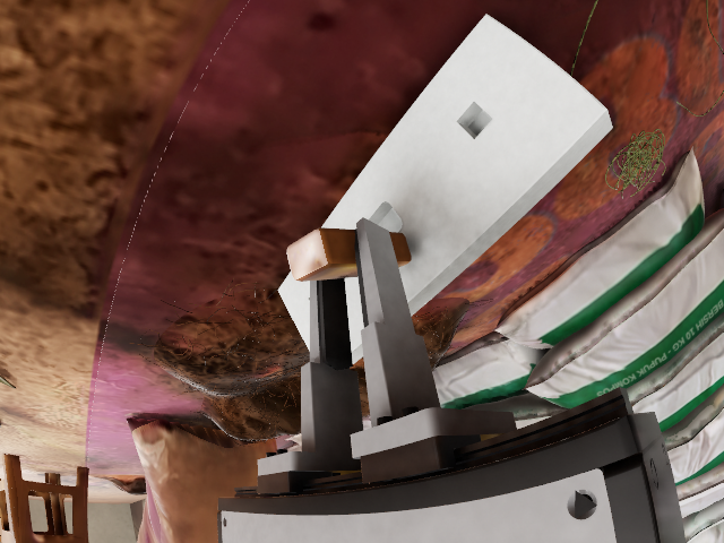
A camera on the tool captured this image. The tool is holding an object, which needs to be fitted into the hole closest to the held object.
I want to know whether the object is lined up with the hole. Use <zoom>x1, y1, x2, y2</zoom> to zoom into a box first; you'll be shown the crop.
<zoom>230, 120, 460, 350</zoom>
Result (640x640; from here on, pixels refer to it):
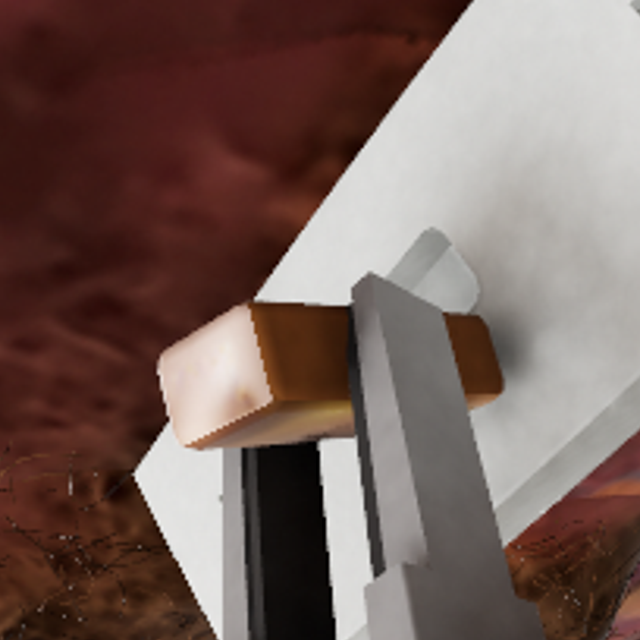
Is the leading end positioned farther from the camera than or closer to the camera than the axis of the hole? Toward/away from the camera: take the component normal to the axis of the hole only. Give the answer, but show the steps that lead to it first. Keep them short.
Leading end at (452, 374), hole at (419, 300)
Gap along the axis ≈ 2.4 mm
Pushed straight in, it lands at (461, 373)
Its miss has a component of 35.8 px closer to the camera
Scale that way ≈ 4.55 px/mm
Offset = 35.8 / 4.55 = 7.9 mm
So: closer
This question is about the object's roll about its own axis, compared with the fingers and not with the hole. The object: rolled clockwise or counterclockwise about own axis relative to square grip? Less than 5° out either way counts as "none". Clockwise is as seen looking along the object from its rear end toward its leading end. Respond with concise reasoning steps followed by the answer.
Across its leading end, its midline runs from (441, 335) to (463, 413)
Square in the fingers, that would run from (434, 339) to (470, 409)
So it's rolled about 13° clockwise
So: clockwise
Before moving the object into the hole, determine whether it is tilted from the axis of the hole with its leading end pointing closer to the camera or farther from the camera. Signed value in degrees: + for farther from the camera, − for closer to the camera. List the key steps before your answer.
Leading end at (452, 374)
50 mm back along its center line: (226, 378)
If it were straight, that would be at (218, 403)
The difference has a component of 9.4 px closer to the camera
At about 4.77 px/mm, that's 9.4 / 4.77 = 2.0 mm
Its rear end leans asin(2.0 / 50) = 2° that way, so its leading end points farther from the camera
So: +2
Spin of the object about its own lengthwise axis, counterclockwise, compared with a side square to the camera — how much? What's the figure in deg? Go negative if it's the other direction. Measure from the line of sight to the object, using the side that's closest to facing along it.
+19
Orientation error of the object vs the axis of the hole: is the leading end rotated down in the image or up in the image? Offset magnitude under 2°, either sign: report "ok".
down
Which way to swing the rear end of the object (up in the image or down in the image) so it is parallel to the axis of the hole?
down
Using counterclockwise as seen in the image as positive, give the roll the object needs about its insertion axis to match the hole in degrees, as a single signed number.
19
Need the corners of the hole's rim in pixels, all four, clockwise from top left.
(433, 218), (486, 291), (406, 379), (360, 308)
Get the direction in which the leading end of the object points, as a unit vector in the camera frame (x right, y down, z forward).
[0.65, -0.05, 0.76]
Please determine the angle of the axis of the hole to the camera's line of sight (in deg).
40°
